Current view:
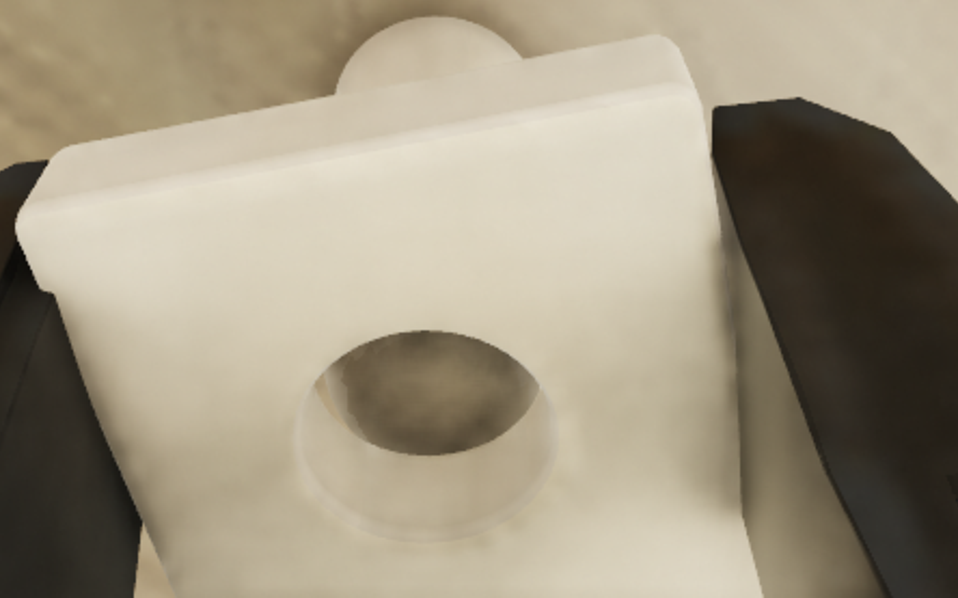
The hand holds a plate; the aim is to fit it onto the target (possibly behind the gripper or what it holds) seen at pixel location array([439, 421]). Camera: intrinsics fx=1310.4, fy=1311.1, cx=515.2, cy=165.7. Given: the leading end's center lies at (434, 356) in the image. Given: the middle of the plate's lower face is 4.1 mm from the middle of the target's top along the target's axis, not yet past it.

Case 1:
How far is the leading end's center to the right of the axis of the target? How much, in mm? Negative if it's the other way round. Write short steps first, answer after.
Leading end at (434, 356), target at (439, 421)
Gap along the axis ≈ 4.1 mm
Pushed straight on, it lands at (434, 325)
Its miss has a component of 4.5 px to the left
Scale that way ≈ 12.6 px/mm
Offset = 4.5 / 12.6 = 0.4 mm
Answer: -0.4
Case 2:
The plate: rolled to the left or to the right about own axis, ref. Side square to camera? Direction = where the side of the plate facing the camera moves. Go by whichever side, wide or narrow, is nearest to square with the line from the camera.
left
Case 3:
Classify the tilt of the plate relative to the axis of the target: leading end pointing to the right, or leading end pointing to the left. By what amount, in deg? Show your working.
Leading end at (434, 356)
10 mm back along its center line: (432, 441)
If it were straight, that would be at (434, 441)
The difference has a component of 1.6 px to the left
At about 14.68 px/mm, that's 1.6 / 14.68 = 0.1 mm
Its rear end leans asin(0.1 / 10) = 1° that way, so its leading end points to the right
Answer: right, 1 degree
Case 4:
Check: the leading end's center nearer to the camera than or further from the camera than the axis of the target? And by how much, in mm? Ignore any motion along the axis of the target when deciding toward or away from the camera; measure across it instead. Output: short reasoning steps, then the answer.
Leading end at (434, 356), target at (439, 421)
Gap along the axis ≈ 4.1 mm
Pushed straight on, it lands at (434, 325)
Its miss has a component of 95.9 px nearer to the camera
Scale that way ≈ 10.36 px/mm
Offset = 95.9 / 10.36 = 9.3 mm
Answer: nearer, 9.3 mm
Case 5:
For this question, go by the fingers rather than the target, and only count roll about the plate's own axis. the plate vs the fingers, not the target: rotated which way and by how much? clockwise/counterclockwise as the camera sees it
counterclockwise, 6°
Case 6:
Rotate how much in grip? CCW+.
-6°
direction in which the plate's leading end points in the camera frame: [-0.05, -0.45, 0.89]
